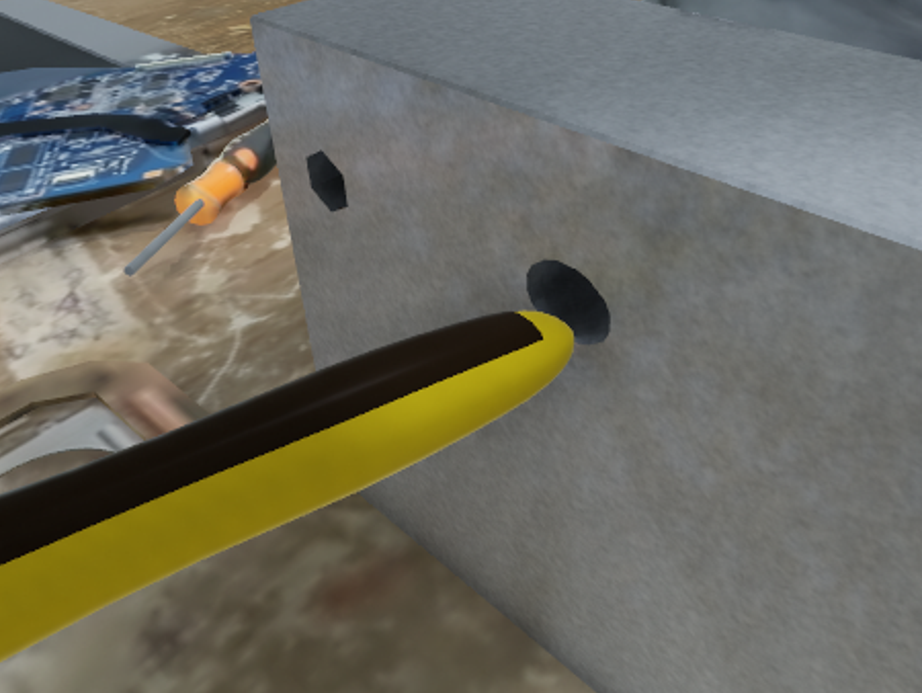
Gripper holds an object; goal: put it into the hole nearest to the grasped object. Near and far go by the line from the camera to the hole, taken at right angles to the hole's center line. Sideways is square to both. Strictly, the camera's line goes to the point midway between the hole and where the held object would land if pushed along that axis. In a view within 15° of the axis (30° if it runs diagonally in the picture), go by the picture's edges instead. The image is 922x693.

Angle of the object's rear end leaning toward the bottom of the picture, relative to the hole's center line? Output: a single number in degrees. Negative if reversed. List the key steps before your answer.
Leading end at (561, 331)
30 mm back along its center line: (307, 441)
If it were straight, that would be at (333, 507)
The difference has a component of 68.1 px toward the top of the picture
At about 12.08 px/mm, that's 68.1 / 12.08 = 5.6 mm
Its rear end leans asin(5.6 / 30) = 11° that way, so its leading end points toward the bottom of the picture
Final answer: -11
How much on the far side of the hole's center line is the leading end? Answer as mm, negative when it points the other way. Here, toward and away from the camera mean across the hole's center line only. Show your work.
Leading end at (561, 331), hole at (566, 302)
Gap along the axis ≈ 4.5 mm
Pushed straight in, it lands at (587, 311)
Its miss has a component of 10.9 px nearer to the camera
Scale that way ≈ 5.56 px/mm
Offset = 10.9 / 5.56 = 2.0 mm
Final answer: -2.0
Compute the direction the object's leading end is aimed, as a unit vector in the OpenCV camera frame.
[0.73, -0.18, 0.66]
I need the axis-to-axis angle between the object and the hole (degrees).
11°
